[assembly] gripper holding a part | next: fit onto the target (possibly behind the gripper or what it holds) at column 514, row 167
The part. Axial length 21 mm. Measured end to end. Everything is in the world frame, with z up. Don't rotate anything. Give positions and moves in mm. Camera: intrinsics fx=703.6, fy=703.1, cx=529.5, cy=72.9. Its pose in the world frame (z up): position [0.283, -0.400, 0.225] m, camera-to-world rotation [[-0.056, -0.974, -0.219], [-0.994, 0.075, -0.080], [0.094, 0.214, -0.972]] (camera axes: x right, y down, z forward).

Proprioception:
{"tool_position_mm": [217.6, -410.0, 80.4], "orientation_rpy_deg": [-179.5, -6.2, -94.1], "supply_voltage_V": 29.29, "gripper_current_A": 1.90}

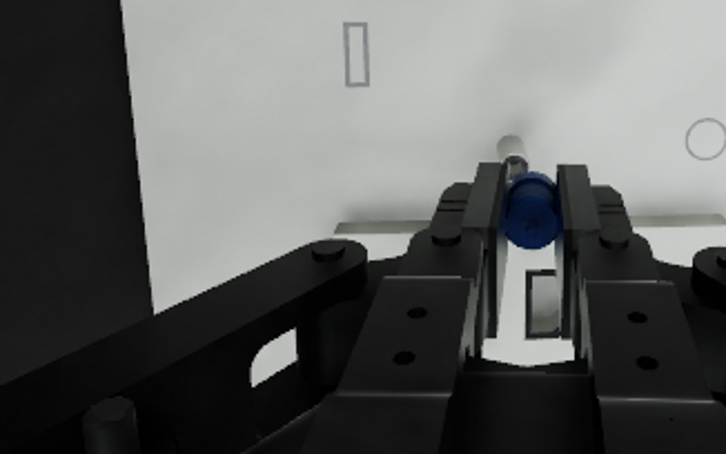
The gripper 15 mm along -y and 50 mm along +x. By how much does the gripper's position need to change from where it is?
[50.0, -15.0, 0.0]
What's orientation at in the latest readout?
[-179.5, -6.2, -94.1]
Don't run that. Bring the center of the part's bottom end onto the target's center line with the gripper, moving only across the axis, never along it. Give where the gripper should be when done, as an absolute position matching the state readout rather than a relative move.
[218.1, -407.2, 80.4]
